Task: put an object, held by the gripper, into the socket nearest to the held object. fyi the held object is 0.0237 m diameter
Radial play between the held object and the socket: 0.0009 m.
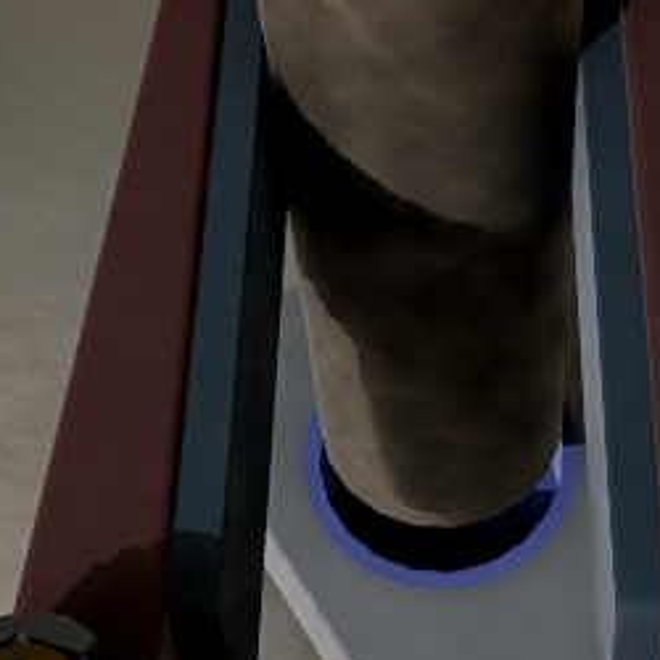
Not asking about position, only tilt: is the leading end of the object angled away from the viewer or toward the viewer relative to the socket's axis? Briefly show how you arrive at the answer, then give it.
If it were straight, the object would be seen about 21° from end-on
It's seen about 27° from end-on
Its back end leans 27 - 21 = 6° away from the viewer, so its leading end points toward the viewer
Answer: toward

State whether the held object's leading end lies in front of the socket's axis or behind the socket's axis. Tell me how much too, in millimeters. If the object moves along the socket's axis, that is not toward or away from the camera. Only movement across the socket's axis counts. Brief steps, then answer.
Leading end at (442, 424), socket at (440, 454)
Gap along the axis ≈ 13.2 mm
Pushed straight in, it lands at (446, 470)
Its miss has a component of 15.8 px toward the viewer
Scale that way ≈ 8.95 px/mm
Offset = 15.8 / 8.95 = 1.8 mm
Answer: in front, 1.8 mm
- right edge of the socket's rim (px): (562, 442)
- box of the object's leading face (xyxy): [325, 323, 558, 532]
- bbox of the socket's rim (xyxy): [320, 344, 561, 571]
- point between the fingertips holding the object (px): (426, 39)
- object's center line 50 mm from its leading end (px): (427, 137)
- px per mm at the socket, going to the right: 9.5
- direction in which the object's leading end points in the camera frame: [0.06, 0.52, 0.85]
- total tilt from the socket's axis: 6°
